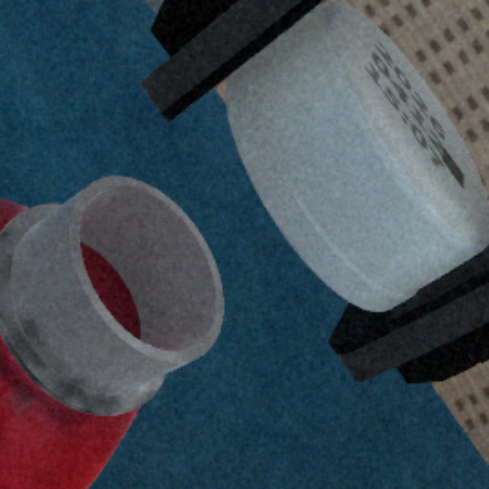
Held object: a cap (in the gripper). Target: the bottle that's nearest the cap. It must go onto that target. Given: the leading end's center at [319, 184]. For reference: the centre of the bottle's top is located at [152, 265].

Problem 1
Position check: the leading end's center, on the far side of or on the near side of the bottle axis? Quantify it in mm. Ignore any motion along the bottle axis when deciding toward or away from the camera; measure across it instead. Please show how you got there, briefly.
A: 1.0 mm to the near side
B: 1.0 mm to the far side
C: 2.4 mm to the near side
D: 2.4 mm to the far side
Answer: Leading end at [319, 184], bottle at [152, 265]
Gap along the axis ≈ 34.4 mm
Pushed straight on, it lands at [154, 285]
Its miss has a component of 9.4 px to the near side
Scale that way ≈ 3.86 px/mm
Offset = 9.4 / 3.86 = 2.4 mm
Answer: C

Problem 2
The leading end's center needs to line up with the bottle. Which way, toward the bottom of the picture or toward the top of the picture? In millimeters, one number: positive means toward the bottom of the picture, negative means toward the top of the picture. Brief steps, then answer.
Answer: Leading end at [319, 184], bottle at [152, 265]
Gap along the axis ≈ 34.4 mm
Pushed straight on, it lands at [154, 285]
Its miss has a component of 18.3 px toward the bottom of the picture
Scale that way ≈ 6.12 px/mm
Offset = 18.3 / 6.12 = 3.0 mm
Answer: -3.0

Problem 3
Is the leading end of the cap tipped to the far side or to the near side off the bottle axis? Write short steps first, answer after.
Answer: If it were straight, the cap would be seen about 64° from end-on
It's seen about 69° from end-on
Its tail end leans 69 - 64 = 5° to the far side, so its leading end points to the near side
Answer: near side

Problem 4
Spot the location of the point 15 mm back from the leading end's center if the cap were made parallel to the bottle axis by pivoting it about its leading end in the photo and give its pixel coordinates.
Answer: [403, 128]
